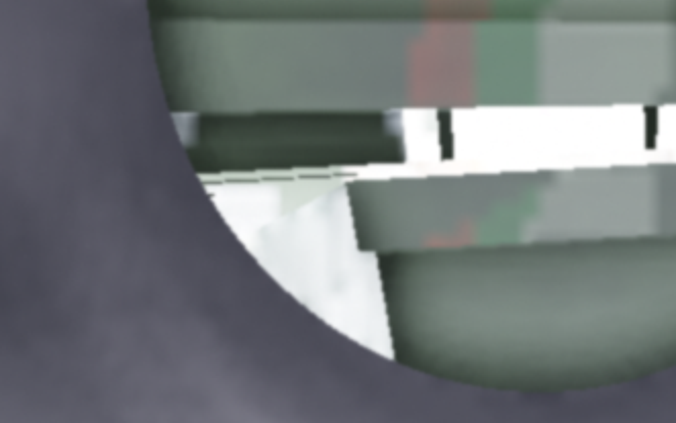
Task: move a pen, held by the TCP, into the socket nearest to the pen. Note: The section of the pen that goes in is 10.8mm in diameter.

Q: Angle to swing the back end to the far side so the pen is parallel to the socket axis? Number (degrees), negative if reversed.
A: +8

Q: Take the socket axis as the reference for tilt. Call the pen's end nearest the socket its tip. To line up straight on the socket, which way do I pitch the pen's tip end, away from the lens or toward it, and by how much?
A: Toward the lens, 8°

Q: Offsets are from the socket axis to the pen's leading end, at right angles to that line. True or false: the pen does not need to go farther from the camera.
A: False

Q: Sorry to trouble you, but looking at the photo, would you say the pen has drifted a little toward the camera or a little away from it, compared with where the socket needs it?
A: toward
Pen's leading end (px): [544, 108]
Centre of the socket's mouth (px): [576, 101]
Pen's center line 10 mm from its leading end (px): [545, 138]
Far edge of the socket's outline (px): [576, 112]
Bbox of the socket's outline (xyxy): [556, 90, 596, 112]
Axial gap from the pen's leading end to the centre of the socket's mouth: 4.1 mm
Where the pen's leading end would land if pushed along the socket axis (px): [543, 95]
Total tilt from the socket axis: 8 degrees
